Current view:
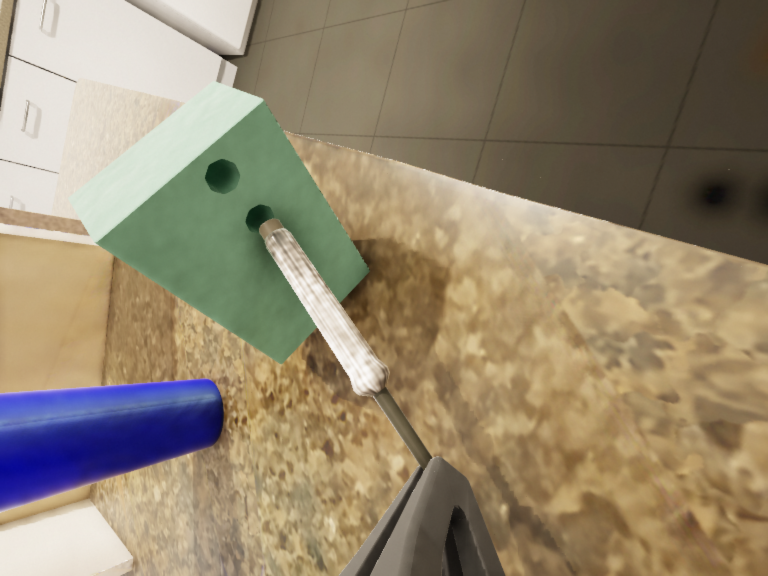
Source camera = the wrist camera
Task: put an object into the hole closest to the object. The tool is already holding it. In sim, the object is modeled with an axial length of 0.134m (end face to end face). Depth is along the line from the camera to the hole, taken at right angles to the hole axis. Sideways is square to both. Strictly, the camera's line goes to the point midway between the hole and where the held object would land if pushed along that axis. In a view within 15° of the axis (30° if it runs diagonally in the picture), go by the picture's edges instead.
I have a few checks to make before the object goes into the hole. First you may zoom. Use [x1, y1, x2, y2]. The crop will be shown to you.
[220, 190, 330, 300]
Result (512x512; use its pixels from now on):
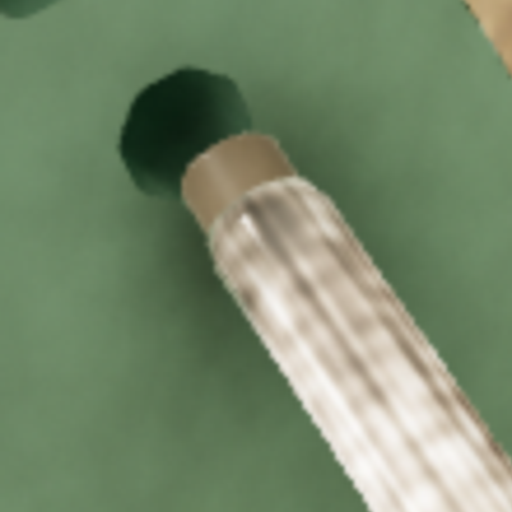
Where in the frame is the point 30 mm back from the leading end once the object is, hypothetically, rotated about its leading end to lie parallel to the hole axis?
[437, 317]
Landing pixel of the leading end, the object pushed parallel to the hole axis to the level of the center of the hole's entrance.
[204, 145]
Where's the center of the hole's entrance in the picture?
[187, 136]
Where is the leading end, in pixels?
[222, 159]
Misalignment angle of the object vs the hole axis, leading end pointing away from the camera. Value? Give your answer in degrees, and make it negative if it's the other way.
-23
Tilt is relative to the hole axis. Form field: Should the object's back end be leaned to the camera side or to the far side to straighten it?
The back end should be leaned 23° to the camera side.
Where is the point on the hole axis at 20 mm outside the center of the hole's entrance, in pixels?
[321, 235]
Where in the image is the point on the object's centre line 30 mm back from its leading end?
[422, 457]
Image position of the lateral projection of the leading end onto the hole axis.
[205, 149]
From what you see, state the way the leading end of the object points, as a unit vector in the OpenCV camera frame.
[-0.57, -0.80, 0.20]
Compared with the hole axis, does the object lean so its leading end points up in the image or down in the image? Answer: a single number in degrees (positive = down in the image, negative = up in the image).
-18
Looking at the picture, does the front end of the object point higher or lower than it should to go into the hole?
higher
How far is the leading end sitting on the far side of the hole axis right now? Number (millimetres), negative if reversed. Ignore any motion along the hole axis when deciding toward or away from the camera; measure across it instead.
1.8
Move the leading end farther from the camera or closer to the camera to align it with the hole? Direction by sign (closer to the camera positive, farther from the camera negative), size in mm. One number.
1.8
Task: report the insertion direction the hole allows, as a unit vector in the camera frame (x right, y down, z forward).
[-0.68, -0.47, 0.57]
